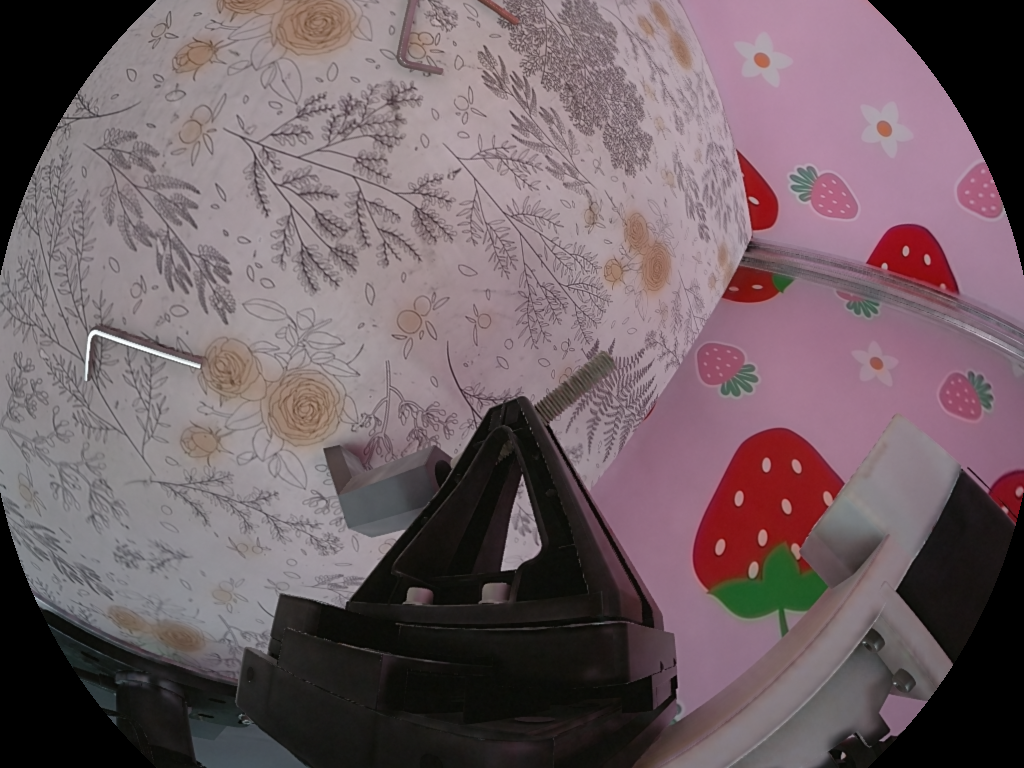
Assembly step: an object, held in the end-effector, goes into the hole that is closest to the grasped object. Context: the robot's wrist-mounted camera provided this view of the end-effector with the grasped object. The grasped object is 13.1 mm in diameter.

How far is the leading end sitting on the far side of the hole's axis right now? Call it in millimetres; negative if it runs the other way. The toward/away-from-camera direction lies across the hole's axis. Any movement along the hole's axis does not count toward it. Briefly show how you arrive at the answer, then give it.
Leading end at (462, 476), hole at (446, 479)
Gap along the axis ≈ 10.7 mm
Pushed straight in, it lands at (436, 485)
Its miss has a component of 11.8 px nearer to the camera
Scale that way ≈ 1.35 px/mm
Offset = 11.8 / 1.35 = 8.7 mm
So: -8.7

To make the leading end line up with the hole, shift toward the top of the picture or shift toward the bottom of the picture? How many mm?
up, 0.7 mm

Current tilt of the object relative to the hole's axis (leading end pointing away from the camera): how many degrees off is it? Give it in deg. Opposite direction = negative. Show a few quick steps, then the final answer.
If it were straight, the object would be seen about 64° from end-on
It's seen about 73° from end-on
Its tail end leans 73 - 64 = 9° further from the camera, so its leading end points nearer to the camera
So: -9

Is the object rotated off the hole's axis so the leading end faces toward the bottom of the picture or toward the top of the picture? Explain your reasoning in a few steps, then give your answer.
Leading end at (462, 476)
50 mm back along its center line: (580, 382)
If it were straight, that would be at (604, 421)
The difference has a component of 46.4 px toward the top of the picture
At about 3.18 px/mm, that's 46.4 / 3.18 = 14.6 mm
Its tail end leans asin(14.6 / 50) = 17° that way, so its leading end points toward the bottom of the picture
So: down
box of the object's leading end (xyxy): [449, 460, 474, 491]
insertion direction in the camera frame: [-0.89, 0.39, 0.23]
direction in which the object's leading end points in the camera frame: [-0.78, 0.63, 0.03]
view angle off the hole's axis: 62 degrees
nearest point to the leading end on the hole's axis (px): (471, 470)
